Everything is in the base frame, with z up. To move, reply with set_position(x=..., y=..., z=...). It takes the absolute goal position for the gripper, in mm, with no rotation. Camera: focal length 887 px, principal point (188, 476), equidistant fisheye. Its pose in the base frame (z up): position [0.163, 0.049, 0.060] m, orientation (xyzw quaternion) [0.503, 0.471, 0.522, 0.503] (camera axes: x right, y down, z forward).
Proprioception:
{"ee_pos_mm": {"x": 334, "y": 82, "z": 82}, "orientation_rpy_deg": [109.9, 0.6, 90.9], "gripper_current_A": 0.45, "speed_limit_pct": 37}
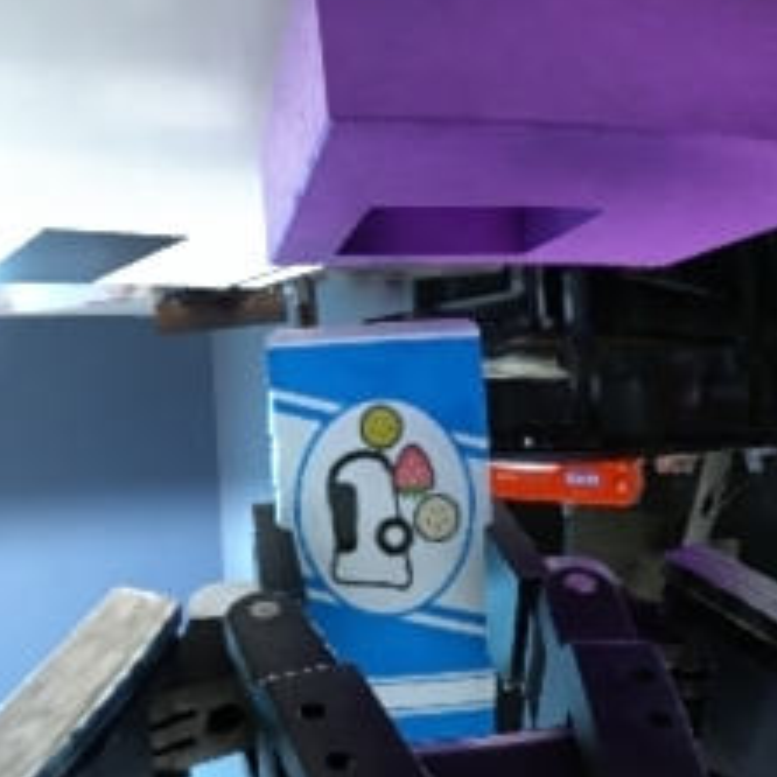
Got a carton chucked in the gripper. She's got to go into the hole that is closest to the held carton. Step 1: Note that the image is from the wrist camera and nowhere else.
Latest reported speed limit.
37%
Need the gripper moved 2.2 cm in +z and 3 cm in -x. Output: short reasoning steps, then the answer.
Now at {"x": 334, "y": 82, "z": 82}
Move by {"x": -30, "y": 0, "z": 22}
x: 334 - 30 = 304
y: 82 + 0 = 82
z: 82 + 22 = 104
Answer: set_position(x=304, y=82, z=104)
